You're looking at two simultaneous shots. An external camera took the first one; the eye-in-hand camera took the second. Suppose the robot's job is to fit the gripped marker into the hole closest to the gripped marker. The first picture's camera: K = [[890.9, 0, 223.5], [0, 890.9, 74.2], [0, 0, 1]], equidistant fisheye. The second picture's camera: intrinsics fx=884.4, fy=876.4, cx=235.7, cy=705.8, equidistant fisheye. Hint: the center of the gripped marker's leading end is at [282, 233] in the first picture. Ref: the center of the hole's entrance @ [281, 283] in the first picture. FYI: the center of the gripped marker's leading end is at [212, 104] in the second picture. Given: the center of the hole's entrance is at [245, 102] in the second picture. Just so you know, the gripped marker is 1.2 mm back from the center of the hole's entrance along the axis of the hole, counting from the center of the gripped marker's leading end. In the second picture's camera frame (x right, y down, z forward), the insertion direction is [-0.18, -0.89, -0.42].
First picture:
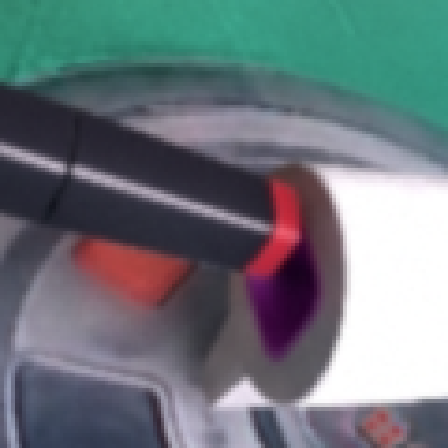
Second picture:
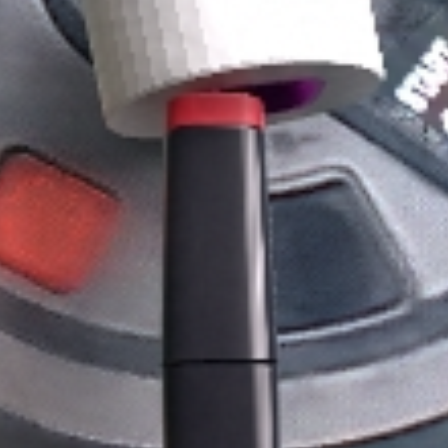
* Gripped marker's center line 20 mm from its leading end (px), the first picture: [165, 199]
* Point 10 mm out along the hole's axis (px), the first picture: [223, 281]
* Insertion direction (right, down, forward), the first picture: [0.91, 0.14, 0.40]
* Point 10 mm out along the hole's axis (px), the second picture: [258, 166]
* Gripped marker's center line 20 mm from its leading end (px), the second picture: [215, 241]
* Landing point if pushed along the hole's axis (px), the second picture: [211, 97]
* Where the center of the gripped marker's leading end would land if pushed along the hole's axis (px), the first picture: [289, 233]

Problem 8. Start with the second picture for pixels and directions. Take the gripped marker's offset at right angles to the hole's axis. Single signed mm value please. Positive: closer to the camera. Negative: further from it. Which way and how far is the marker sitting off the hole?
6.9

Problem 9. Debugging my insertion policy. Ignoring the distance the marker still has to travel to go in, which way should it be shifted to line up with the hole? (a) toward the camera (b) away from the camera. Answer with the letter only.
b

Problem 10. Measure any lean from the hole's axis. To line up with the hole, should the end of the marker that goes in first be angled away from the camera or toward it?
toward

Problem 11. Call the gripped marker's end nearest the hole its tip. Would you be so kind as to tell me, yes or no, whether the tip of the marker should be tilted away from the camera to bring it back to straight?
No

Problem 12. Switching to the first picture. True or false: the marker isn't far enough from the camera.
True

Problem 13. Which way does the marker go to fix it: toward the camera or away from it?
Away from the camera, 1.7 mm.

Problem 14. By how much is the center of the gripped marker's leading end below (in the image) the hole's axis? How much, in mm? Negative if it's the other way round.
-8.0

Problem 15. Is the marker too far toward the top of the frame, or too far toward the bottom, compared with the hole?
Too far toward the top

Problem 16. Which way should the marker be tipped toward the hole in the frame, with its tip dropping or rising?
rising

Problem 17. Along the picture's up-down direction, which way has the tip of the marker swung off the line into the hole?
Downward
